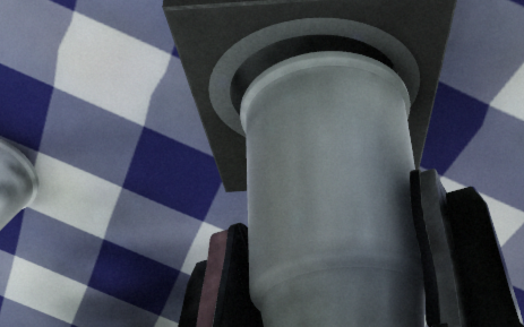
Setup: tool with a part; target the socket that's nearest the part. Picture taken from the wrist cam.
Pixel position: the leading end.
(325, 110)

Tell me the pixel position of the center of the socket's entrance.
(315, 93)

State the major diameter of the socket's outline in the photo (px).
169 px

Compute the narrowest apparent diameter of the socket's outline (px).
105 px

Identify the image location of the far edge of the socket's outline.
(319, 140)

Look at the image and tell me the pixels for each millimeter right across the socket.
3.6

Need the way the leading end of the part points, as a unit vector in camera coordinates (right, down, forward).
[-0.06, -0.76, 0.65]

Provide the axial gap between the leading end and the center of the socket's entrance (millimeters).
6.7 mm

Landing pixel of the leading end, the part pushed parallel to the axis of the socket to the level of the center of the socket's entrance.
(323, 91)

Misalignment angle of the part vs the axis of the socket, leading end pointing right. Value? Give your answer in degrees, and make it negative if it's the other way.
0

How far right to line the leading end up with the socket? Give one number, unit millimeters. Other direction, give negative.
-2.4

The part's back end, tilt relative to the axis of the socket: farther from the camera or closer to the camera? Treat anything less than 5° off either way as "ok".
ok
